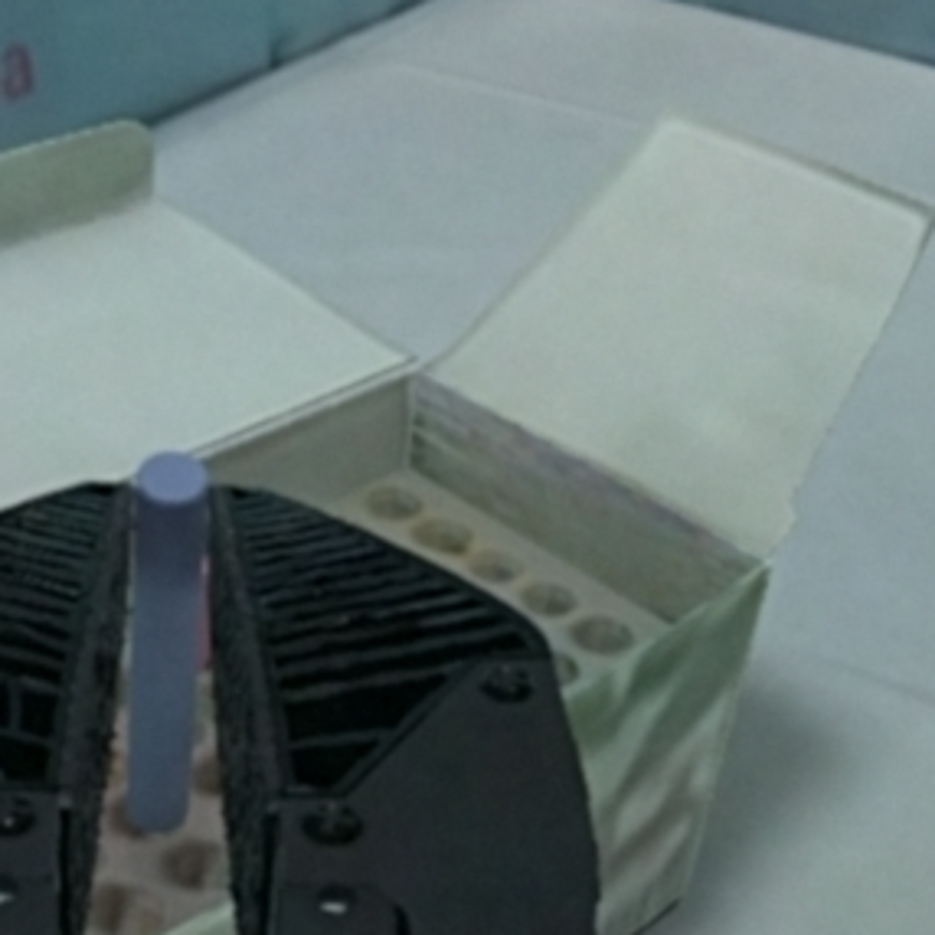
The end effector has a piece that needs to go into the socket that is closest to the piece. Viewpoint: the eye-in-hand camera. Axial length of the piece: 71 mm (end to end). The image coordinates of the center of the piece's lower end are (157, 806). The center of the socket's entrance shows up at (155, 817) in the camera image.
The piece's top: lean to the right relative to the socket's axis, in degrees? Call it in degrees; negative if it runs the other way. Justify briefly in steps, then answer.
Lower end at (157, 806)
50 mm back along its center line: (167, 591)
If it were straight, that would be at (164, 507)
The difference has a component of 4.5 px to the right
At about 8.5 px/mm, that's 4.5 / 8.5 = 0.5 mm
Its top leans asin(0.5 / 50) = 1° that way, so its lower end points to the left
Final answer: 1
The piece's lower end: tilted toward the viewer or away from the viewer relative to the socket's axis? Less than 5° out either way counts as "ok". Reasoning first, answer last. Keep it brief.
If it were straight, the piece would be seen about 46° from end-on
It's seen about 30° from end-on
Its top leans 46 - 30 = 16° toward the viewer, so its lower end points away from the viewer
Final answer: away
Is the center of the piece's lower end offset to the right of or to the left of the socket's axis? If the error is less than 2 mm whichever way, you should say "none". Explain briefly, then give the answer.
Lower end at (157, 806), socket at (155, 817)
Gap along the axis ≈ 2.4 mm
Pushed straight in, it lands at (157, 819)
Its miss has a component of 1.7 px to the right
Scale that way ≈ 7.27 px/mm
Offset = 1.7 / 7.27 = 0.2 mm
Final answer: none
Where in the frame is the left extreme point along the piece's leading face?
(126, 805)
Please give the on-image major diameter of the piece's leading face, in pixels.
62 px
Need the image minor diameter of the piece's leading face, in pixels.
53 px
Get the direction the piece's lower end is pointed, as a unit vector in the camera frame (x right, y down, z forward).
[-0.03, 0.74, 0.67]
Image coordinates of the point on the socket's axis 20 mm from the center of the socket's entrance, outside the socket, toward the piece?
(158, 708)
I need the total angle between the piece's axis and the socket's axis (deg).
17°
